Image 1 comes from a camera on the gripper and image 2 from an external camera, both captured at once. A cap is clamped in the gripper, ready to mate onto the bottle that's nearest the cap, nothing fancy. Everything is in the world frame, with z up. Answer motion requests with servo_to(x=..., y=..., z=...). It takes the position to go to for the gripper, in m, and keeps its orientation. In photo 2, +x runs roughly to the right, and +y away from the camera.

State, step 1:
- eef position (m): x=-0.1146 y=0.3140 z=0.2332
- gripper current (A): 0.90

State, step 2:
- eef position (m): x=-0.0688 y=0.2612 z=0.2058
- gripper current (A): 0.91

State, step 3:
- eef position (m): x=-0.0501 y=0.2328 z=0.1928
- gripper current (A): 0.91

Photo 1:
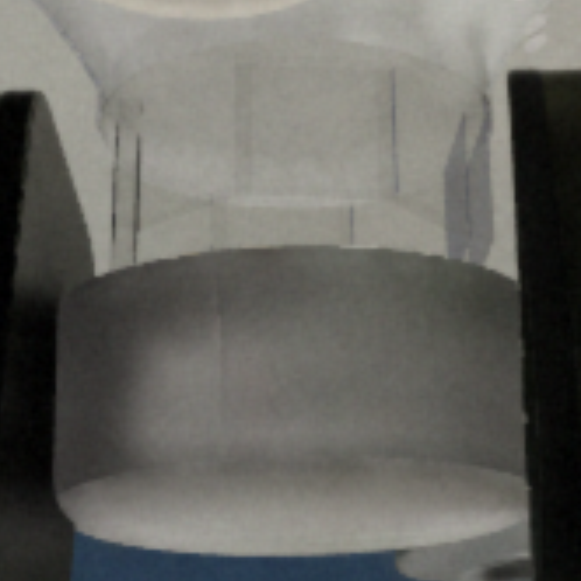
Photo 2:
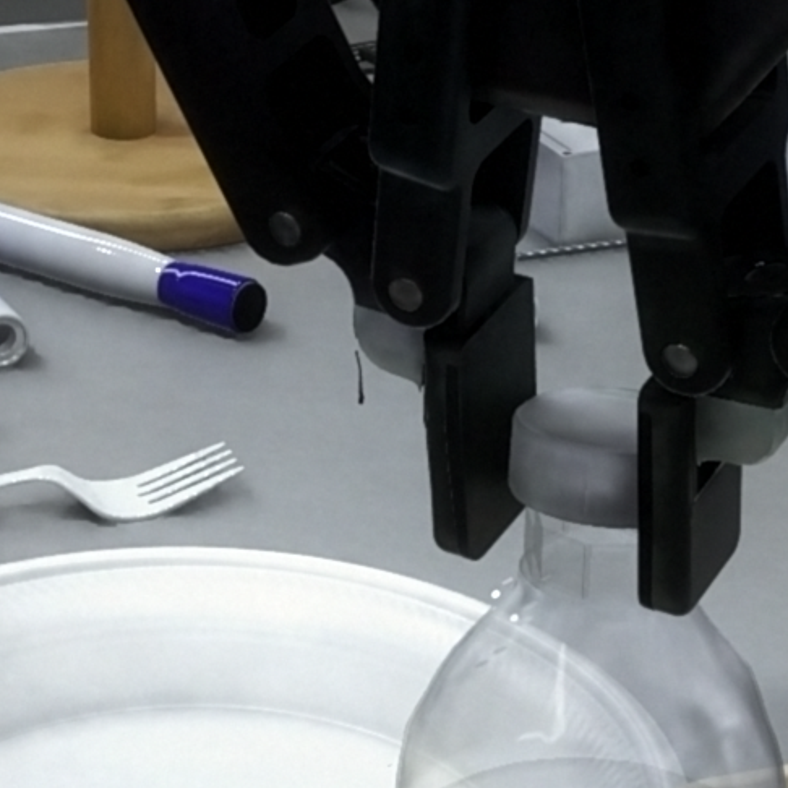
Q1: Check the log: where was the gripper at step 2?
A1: x=-0.0688 y=0.2612 z=0.2058
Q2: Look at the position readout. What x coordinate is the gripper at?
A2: -0.0501 m
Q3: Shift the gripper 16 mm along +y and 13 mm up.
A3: servo_to(x=-0.0501, y=0.2488, z=0.2058)
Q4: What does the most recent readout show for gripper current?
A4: 0.91 A
